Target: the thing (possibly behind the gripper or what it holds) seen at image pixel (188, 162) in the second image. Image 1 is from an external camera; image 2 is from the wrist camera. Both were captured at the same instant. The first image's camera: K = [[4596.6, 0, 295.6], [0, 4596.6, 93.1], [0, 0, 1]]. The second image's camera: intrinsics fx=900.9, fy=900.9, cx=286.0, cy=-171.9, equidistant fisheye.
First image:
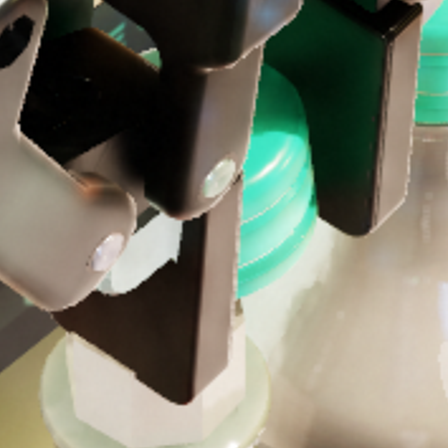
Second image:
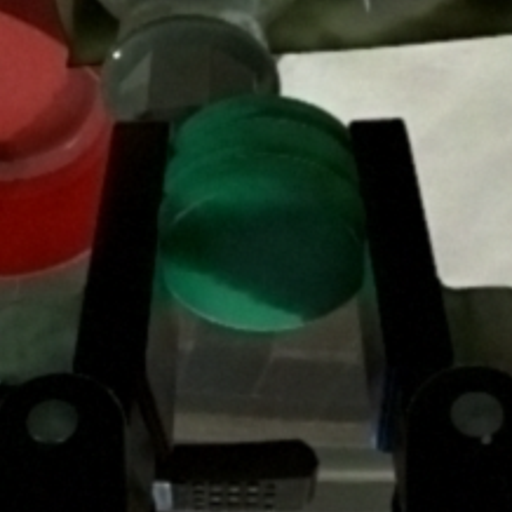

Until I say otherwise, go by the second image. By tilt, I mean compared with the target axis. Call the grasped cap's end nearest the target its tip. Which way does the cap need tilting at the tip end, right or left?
Left
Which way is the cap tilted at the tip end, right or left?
Right
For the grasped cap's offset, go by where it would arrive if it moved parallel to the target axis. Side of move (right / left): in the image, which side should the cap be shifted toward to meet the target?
Left
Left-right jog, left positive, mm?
9.6 mm
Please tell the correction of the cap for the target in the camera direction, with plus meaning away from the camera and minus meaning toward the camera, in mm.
+1.6 mm
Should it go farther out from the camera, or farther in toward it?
Farther out from the camera, 1.6 mm.
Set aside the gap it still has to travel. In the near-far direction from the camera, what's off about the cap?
It's too near the camera.
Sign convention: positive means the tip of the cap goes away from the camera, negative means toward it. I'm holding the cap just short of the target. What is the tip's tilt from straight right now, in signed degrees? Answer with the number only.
4
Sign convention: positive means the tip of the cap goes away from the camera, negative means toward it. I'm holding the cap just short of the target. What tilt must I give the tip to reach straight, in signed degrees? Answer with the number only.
-4
